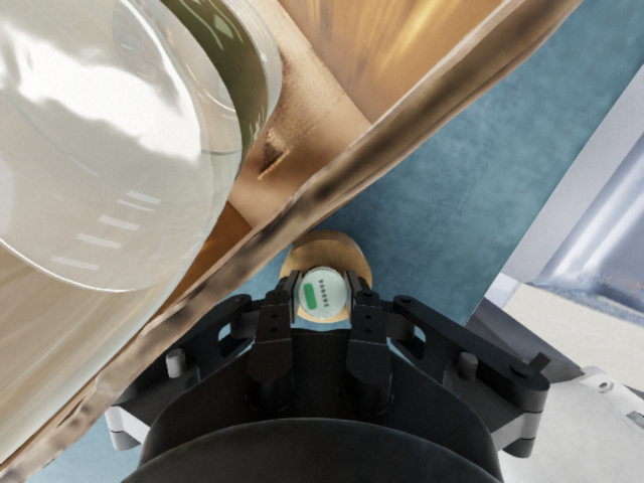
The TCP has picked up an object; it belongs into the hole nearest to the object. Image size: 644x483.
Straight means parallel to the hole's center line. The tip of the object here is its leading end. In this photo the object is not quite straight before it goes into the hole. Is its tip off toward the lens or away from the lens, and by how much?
Away from the lens, 21°

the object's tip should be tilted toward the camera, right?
yes
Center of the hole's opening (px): (325, 284)
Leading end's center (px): (322, 288)
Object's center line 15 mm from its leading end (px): (322, 292)
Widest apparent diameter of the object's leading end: 46 px
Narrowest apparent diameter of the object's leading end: 45 px
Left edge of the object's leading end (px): (300, 289)
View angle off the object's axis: 9°
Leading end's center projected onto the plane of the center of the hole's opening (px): (322, 284)
